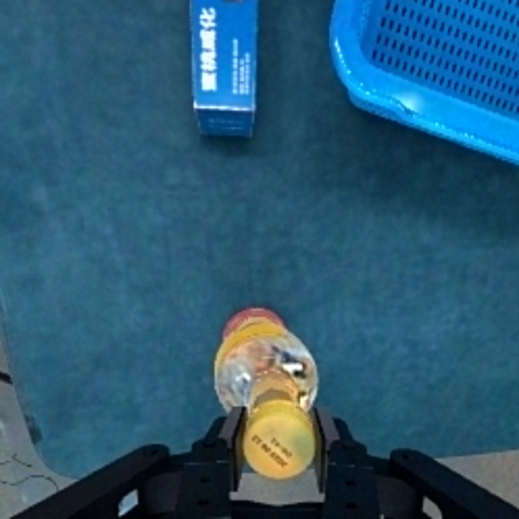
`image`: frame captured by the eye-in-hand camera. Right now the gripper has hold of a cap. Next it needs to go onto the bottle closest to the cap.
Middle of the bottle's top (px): (274, 408)
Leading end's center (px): (279, 430)
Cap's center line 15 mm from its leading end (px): (278, 446)
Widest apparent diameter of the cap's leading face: 68 px
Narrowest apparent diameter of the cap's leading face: 61 px
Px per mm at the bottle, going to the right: 2.0
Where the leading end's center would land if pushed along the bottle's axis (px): (274, 413)
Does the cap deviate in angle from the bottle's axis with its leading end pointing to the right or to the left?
Right
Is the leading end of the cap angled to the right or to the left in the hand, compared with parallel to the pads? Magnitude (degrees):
0°
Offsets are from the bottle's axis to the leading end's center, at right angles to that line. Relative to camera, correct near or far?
Near
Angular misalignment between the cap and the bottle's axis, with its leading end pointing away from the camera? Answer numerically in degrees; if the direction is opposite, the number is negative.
2
